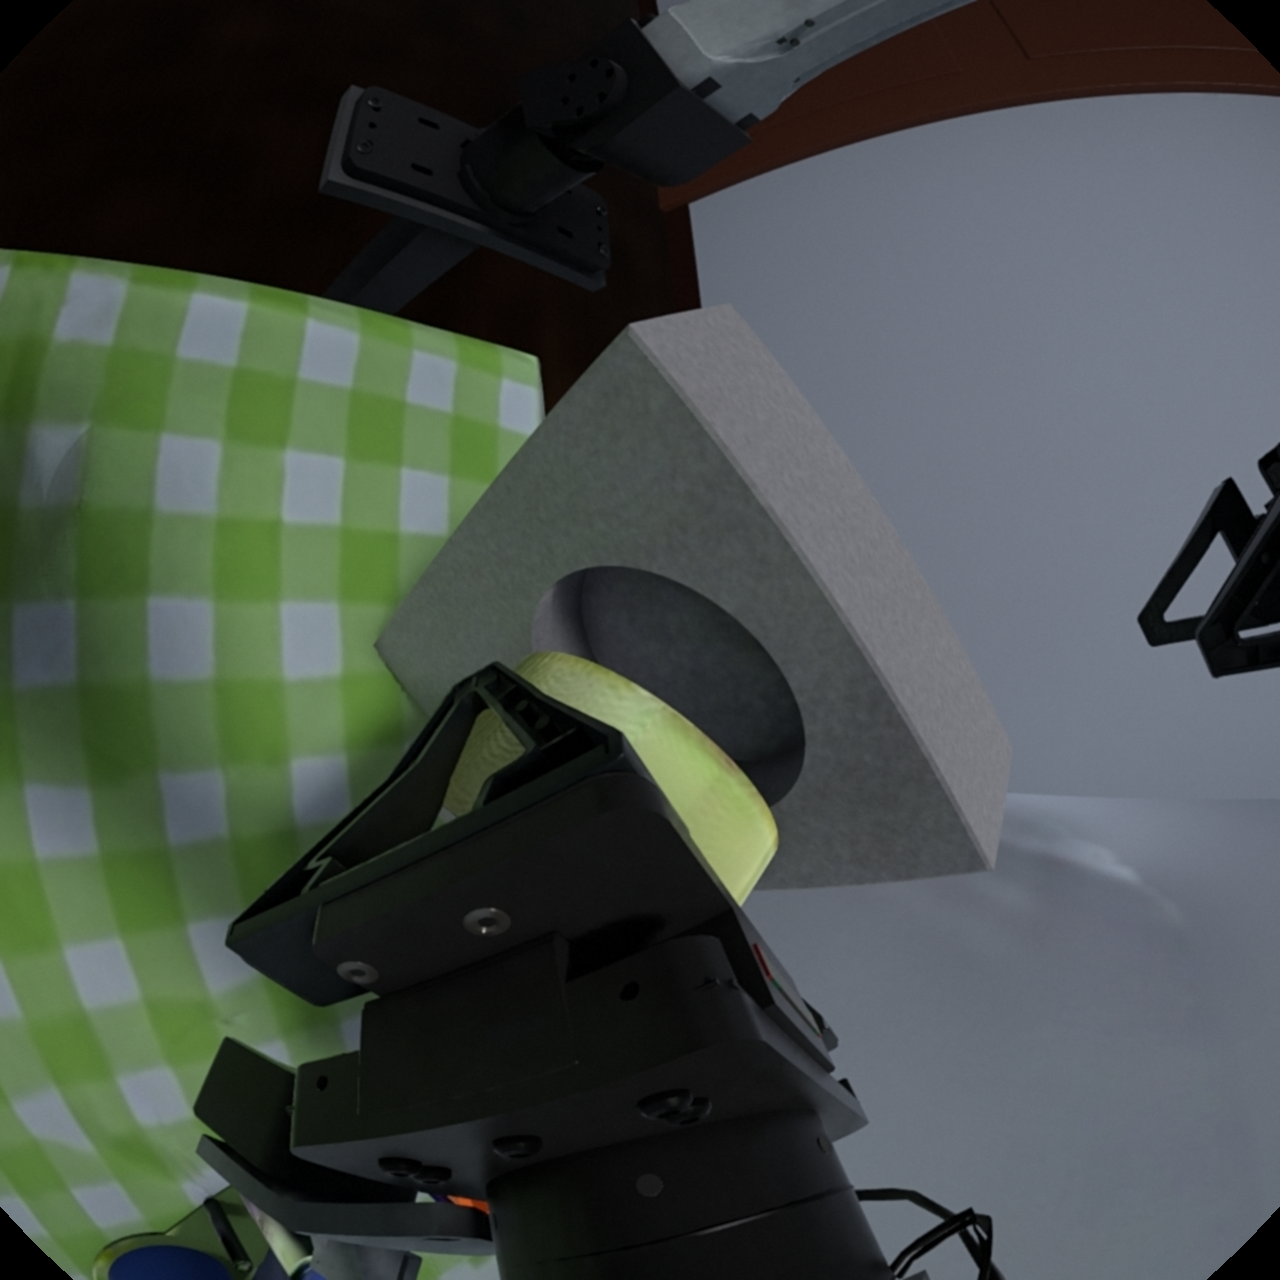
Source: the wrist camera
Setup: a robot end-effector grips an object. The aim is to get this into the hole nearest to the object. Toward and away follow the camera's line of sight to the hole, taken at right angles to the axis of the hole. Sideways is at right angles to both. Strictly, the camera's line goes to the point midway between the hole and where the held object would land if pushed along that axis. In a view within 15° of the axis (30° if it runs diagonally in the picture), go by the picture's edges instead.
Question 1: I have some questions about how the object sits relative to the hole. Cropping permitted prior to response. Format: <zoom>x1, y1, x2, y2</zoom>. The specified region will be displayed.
<zoom>480, 430, 950, 900</zoom>
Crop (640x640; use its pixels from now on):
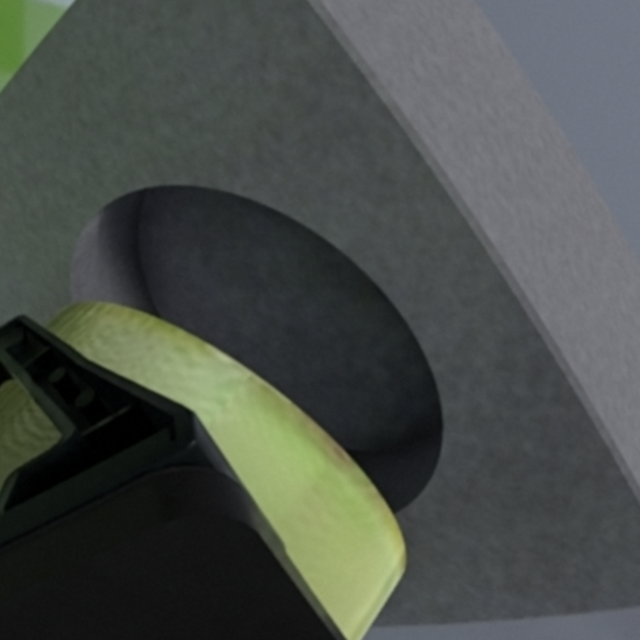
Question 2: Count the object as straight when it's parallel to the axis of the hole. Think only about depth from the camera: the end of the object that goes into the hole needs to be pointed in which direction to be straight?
Away from the camera
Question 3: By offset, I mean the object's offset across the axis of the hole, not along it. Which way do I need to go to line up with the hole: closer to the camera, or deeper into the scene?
Closer to the camera.
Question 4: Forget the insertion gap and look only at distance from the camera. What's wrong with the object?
Too far from the camera.
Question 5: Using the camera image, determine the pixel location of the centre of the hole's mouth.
(238, 377)
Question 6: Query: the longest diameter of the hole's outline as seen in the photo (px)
428 px
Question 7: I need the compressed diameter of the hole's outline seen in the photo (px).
268 px
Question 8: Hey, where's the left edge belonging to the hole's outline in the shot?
(75, 246)
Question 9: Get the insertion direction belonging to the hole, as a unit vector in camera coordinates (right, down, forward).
[0.52, -0.54, 0.66]
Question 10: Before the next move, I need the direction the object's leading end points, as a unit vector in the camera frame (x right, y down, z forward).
[0.58, -0.66, 0.48]
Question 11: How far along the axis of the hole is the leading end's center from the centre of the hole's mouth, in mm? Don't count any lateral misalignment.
14.7 mm
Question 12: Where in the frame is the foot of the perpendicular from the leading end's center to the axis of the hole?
(198, 425)
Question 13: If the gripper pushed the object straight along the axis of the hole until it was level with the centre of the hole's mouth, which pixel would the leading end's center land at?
(254, 411)
